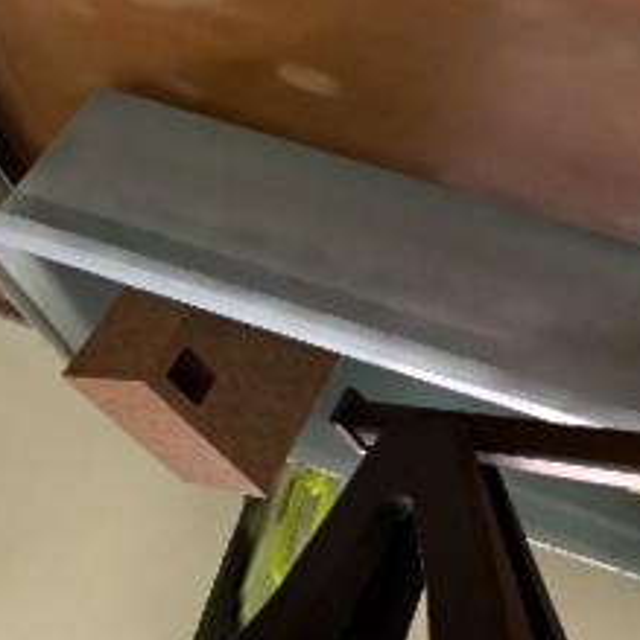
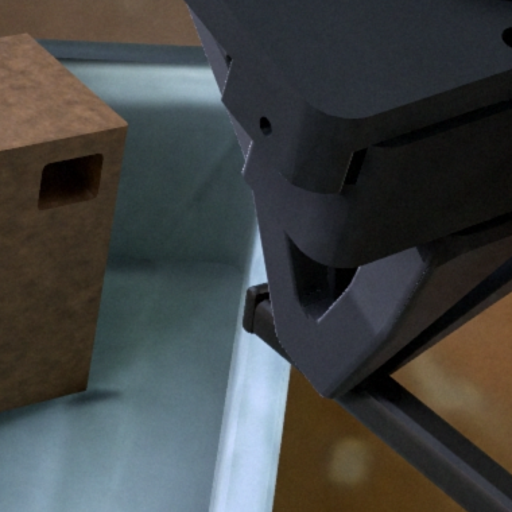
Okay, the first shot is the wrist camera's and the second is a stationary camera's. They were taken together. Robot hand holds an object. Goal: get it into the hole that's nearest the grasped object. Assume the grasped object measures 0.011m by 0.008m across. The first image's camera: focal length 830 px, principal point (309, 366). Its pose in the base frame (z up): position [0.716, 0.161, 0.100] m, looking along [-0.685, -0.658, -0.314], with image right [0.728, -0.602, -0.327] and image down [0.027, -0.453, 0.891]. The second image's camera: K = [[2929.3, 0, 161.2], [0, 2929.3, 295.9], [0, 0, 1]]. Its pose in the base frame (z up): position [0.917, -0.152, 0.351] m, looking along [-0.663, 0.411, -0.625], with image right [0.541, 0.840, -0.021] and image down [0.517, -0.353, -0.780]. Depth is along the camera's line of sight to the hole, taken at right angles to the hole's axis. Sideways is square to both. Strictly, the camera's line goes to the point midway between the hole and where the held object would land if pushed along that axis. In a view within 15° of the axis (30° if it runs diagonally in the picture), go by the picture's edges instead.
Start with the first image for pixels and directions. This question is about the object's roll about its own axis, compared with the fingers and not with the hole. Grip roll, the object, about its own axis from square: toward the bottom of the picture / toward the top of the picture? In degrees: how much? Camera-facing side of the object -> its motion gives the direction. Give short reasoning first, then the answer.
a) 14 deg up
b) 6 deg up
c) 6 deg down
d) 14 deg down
Across its leading end, its midline runs from (340, 438) to (360, 402)
Square in the fingers, that would run from (341, 439) to (358, 400)
So it's rolled about 6° toward the top of the picture
So: b
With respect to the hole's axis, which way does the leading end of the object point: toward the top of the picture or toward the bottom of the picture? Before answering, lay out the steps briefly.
Leading end at (350, 419)
50 mm back along its center line: (616, 456)
If it were straight, that would be at (622, 445)
The difference has a component of 11.7 px toward the bottom of the picture
At about 7.16 px/mm, that's 11.7 / 7.16 = 1.6 mm
Its tail end leans asin(1.6 / 50) = 2° that way, so its leading end points toward the top of the picture
So: up
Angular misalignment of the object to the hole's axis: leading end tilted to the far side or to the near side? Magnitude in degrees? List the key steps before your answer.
Leading end at (350, 419)
50 mm back along its center line: (616, 456)
If it were straight, that would be at (622, 445)
The difference has a component of 5.2 px to the near side
At about 2.94 px/mm, that's 5.2 / 2.94 = 1.8 mm
Its tail end leans asin(1.8 / 50) = 2° that way, so its leading end points to the far side
So: 2 deg to the far side
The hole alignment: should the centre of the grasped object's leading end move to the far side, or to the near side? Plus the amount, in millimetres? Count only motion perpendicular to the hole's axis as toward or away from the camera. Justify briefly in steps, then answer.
The first image: leading end at (350, 419), hole at (192, 376)
The second image: leading end at (269, 299), hole at (70, 181)
Let g be the gap along the axis, d the offset away from the first image's camera, and s the offset downward in the first image
s ≈ 6.4 mm
In the first image it looks 28.8 mm out along the axis: 0.63 g + 0.78 d - 0.02 s = 28.8
In the second image it looks 35.8 mm out along the axis: 0.71 g - 0.14 d - 0.69 s = 35.8
Solving: g = 55.2 mm, d = -7.5 mm
So: 7.5 mm to the far side
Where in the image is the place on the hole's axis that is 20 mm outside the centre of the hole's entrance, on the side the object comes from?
(250, 380)
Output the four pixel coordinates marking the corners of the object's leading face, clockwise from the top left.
(344, 384), (374, 418), (356, 454), (324, 420)
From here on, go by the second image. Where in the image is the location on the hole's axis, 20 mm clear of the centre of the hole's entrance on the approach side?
(132, 240)
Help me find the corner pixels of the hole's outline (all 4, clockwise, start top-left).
(43, 164), (104, 152), (97, 198), (36, 211)
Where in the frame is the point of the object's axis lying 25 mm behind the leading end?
(365, 377)
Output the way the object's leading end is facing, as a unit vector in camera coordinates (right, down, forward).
[-0.56, -0.48, 0.68]
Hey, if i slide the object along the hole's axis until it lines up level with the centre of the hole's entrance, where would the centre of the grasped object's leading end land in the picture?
(88, 133)
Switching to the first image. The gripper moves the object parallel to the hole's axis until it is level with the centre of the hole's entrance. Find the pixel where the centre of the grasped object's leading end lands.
(165, 402)
